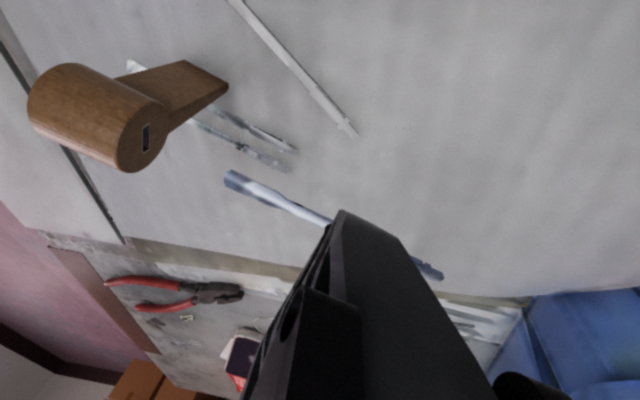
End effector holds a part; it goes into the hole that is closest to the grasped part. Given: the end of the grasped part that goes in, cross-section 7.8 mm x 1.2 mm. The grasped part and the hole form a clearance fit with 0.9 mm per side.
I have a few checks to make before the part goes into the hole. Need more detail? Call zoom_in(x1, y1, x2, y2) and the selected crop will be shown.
zoom_in(90, 0, 340, 250)
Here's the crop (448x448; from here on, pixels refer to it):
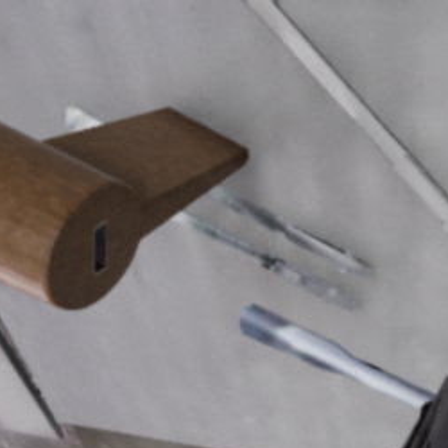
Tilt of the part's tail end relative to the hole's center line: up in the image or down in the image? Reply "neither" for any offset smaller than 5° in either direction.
neither
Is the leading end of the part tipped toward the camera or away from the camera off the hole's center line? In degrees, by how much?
0°
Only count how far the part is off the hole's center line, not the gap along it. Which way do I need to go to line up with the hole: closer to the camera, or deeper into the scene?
Closer to the camera.
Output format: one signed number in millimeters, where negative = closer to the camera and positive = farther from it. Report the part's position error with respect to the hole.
5
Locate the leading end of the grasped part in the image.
x=241, y=316
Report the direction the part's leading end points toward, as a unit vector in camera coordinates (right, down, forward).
[-0.89, -0.42, -0.16]
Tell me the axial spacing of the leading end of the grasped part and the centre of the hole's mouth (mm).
25 mm
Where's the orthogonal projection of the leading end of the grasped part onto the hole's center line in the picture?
x=236, y=312
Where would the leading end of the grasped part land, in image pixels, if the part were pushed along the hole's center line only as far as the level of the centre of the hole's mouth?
x=114, y=257
